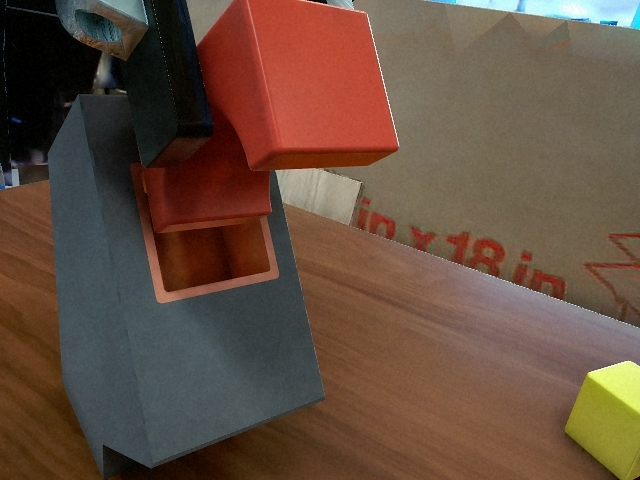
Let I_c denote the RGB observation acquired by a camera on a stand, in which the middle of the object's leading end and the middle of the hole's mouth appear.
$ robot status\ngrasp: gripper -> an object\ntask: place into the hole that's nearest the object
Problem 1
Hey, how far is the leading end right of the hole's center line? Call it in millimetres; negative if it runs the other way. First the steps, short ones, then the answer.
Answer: Leading end at (196, 175), hole at (209, 224)
Gap along the axis ≈ 1.4 mm
Pushed straight in, it lands at (194, 176)
Its miss has a component of 17.5 px left
Scale that way ≈ 3.55 px/mm
Offset = 17.5 / 3.55 = 4.9 mm
Answer: -4.9
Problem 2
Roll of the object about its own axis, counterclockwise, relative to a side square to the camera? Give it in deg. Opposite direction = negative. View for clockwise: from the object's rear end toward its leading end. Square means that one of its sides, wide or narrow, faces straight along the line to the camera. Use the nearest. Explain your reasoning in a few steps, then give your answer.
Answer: Across its leading end, its midline runs from (186, 123) to (207, 228)
Square to the camera, that would run from (160, 130) to (230, 218)
So it's rolled about 31° clockwise
Answer: -31
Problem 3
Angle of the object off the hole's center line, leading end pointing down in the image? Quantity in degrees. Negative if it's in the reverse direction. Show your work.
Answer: Leading end at (196, 175)
50 mm back along its center line: (298, 97)
If it were straight, that would be at (295, 103)
The difference has a component of 6.8 px up in the image
At about 4.72 px/mm, that's 6.8 / 4.72 = 1.4 mm
Its rear end leans asin(1.4 / 50) = 2° that way, so its leading end points down in the image
Answer: 2
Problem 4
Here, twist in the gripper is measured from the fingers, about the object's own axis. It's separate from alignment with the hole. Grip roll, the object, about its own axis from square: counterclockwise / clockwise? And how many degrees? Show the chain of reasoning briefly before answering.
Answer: Across its leading end, its midline runs from (186, 123) to (207, 228)
Square in the fingers, that would run from (184, 123) to (208, 228)
So it's rolled about 1° clockwise
Answer: clockwise, 1 degree
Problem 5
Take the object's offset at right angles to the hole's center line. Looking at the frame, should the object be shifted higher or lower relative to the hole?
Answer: Lower
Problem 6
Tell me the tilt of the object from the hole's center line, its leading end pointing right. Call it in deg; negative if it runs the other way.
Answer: -1
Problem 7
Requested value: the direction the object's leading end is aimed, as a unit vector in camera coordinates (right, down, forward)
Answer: [-0.58, 0.21, 0.79]
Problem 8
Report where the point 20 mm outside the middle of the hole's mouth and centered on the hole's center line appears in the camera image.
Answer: (243, 206)
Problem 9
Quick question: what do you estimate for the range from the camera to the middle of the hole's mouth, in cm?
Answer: 14.8 cm
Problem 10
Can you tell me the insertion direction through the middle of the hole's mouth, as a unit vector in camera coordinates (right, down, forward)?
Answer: [-0.57, 0.18, 0.80]
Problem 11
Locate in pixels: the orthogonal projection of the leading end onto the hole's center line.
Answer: (211, 223)
